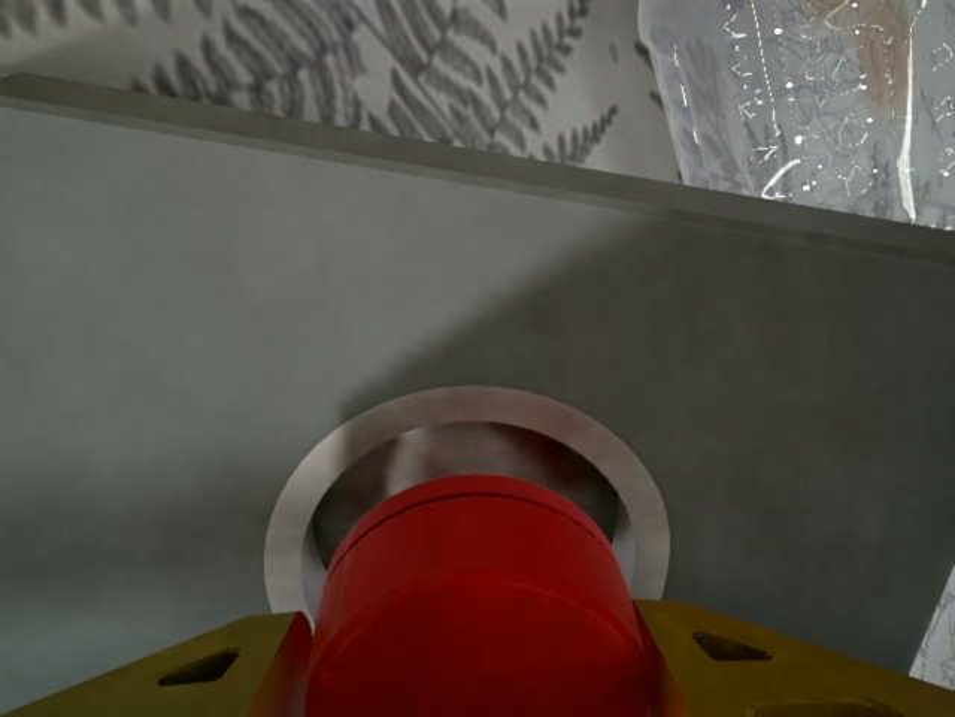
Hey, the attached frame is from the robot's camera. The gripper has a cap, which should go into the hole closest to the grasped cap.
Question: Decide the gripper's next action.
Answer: It's lined up and straight, so push it straight in.
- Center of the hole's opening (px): (470, 573)
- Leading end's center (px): (474, 606)
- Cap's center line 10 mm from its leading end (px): (478, 674)
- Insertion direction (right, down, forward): [-0.04, -0.37, 0.93]
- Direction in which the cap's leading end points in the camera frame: [-0.04, -0.36, 0.93]
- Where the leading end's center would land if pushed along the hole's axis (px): (472, 572)
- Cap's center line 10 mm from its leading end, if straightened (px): (477, 675)
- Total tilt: 0.5°
